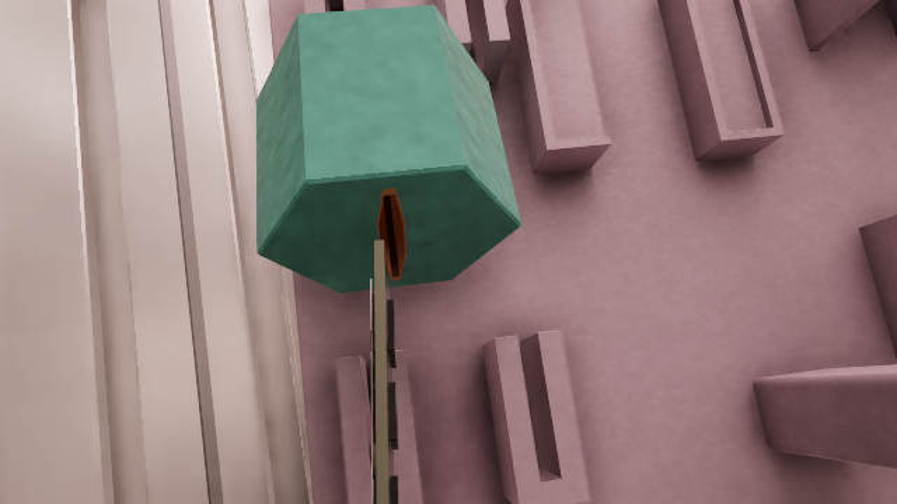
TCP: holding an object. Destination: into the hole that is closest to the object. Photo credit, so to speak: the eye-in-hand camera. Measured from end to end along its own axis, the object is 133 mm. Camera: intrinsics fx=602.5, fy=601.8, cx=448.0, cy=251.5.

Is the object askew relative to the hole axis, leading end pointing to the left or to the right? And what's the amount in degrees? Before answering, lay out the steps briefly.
Leading end at (383, 278)
30 mm back along its center line: (386, 451)
If it were straight, that would be at (402, 448)
The difference has a component of 16.1 px to the left
At about 6.32 px/mm, that's 16.1 / 6.32 = 2.5 mm
Its back end leans asin(2.5 / 30) = 5° that way, so its leading end points to the right
Answer: 5 degrees right
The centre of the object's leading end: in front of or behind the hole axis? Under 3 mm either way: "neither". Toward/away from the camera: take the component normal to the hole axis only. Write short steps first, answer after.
Leading end at (383, 278), hole at (392, 240)
Gap along the axis ≈ 8.5 mm
Pushed straight in, it lands at (379, 237)
Its miss has a component of 4.7 px toward the viewer
Scale that way ≈ 2.53 px/mm
Offset = 4.7 / 2.53 = 1.9 mm
Answer: neither
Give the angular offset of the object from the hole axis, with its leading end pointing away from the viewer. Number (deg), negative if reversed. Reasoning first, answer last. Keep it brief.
If it were straight, the object would be seen about 65° from end-on
It's seen about 67° from end-on
Its back end leans 67 - 65 = 2° away from the viewer, so its leading end points toward the viewer
Answer: -2
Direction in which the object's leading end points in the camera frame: [-0.06, -0.91, 0.42]
